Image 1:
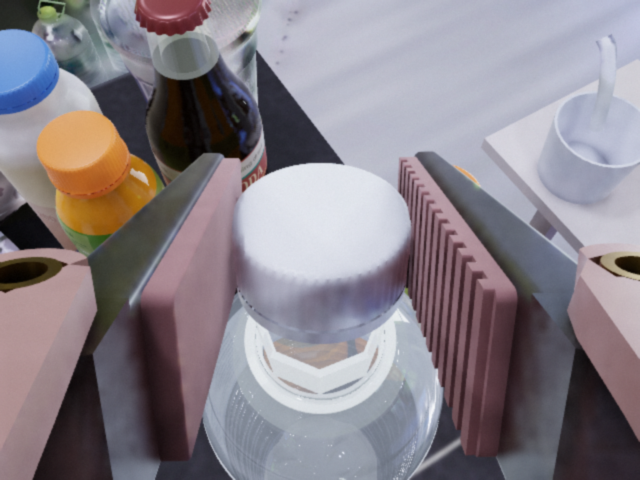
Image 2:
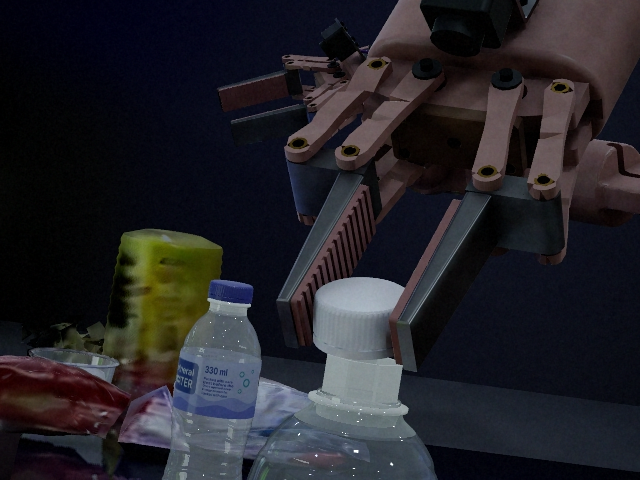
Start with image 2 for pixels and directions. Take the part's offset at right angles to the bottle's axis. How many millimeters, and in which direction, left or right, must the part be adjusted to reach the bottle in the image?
2 mm, right
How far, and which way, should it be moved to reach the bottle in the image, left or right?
2 mm right
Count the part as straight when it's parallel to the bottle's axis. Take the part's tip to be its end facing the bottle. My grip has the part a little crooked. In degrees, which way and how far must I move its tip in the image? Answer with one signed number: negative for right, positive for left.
6.9°
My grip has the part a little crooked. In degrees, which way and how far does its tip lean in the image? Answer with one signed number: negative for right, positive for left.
-6.9°
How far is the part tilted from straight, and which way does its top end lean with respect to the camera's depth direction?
17.0 degrees, top end toward the camera
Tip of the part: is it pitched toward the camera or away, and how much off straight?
Away, 17.0°
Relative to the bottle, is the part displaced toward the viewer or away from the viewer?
Toward the viewer
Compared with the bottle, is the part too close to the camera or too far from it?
Too close
